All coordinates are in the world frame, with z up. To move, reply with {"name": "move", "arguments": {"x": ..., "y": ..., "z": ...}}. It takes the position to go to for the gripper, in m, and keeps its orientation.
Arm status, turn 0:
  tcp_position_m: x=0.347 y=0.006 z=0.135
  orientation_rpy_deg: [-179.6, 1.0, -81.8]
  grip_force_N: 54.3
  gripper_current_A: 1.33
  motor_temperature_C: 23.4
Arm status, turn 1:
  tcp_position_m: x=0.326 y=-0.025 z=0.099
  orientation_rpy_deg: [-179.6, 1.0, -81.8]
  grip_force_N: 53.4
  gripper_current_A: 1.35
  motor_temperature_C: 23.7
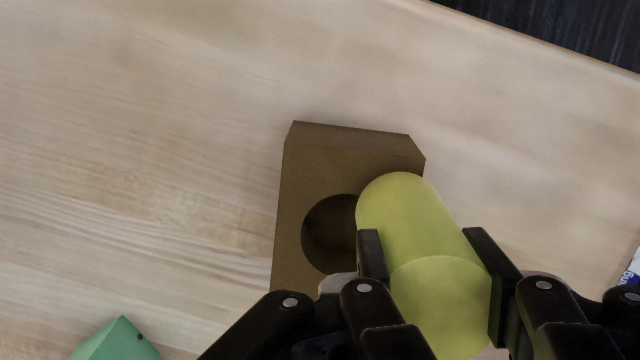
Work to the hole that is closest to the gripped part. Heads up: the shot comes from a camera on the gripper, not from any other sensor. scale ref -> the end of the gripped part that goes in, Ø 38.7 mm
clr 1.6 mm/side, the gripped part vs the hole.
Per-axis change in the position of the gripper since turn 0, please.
x=-0.021 y=-0.031 z=-0.036
